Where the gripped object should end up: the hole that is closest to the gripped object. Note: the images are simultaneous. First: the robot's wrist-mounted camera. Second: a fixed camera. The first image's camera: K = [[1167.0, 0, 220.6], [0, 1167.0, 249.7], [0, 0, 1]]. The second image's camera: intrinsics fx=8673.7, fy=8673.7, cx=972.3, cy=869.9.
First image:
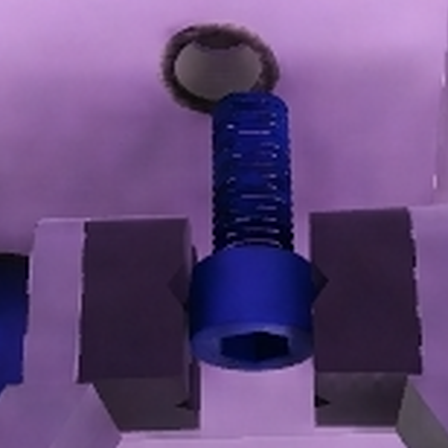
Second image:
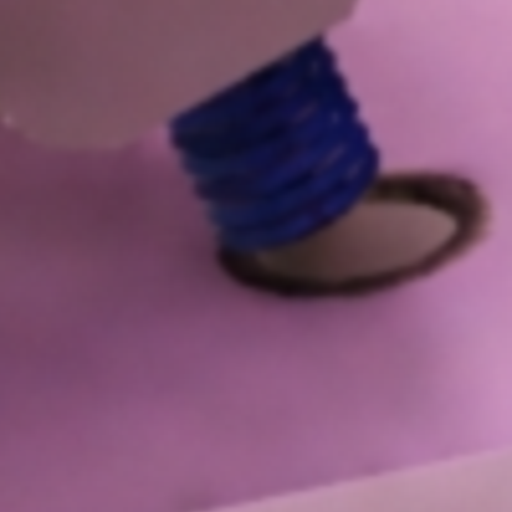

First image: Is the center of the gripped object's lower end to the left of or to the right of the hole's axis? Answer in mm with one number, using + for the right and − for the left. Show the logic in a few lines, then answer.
Leading end at (250, 109), hole at (217, 70)
Gap along the axis ≈ 3.6 mm
Pushed straight in, it lands at (250, 88)
Its miss has a component of 32.4 px to the right
Scale that way ≈ 9.24 px/mm
Offset = 32.4 / 9.24 = 3.5 mm
So: 3.5
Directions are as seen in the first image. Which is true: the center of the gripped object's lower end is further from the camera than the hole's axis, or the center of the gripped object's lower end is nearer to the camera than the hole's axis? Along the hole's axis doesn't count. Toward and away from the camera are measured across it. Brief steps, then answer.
The first image: leading end at (250, 109), hole at (217, 70)
The second image: leading end at (300, 201), hole at (355, 233)
Let g be the gap along the axis, d the offset away from the first image's camera, and s the offset to the right in the first image
s ≈ 3.5 mm
In the first image it looks 4.0 mm out along the axis: 0.62 g + 0.78 d - 0.02 s = 4.0
In the second image it looks 1.8 mm out along the axis: 0.91 g - 0.01 d - 0.42 s = 1.8
Solving: g = 3.6 mm, d = 2.3 mm
So: further
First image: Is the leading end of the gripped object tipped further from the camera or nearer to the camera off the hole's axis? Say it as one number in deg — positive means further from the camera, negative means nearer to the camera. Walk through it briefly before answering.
Leading end at (250, 109)
20 mm back along its center line: (250, 274)
If it were straight, that would be at (250, 246)
The difference has a component of 32.0 px further from the camera
At about 6.92 px/mm, that's 32.0 / 6.92 = 4.6 mm
Its tail end leans asin(4.6 / 20) = 13° that way, so its leading end points nearer to the camera
So: -13
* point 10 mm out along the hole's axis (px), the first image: (216, 132)
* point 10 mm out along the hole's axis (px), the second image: (321, 31)
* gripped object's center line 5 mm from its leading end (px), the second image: (257, 107)
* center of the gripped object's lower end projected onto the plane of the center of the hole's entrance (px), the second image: (312, 274)
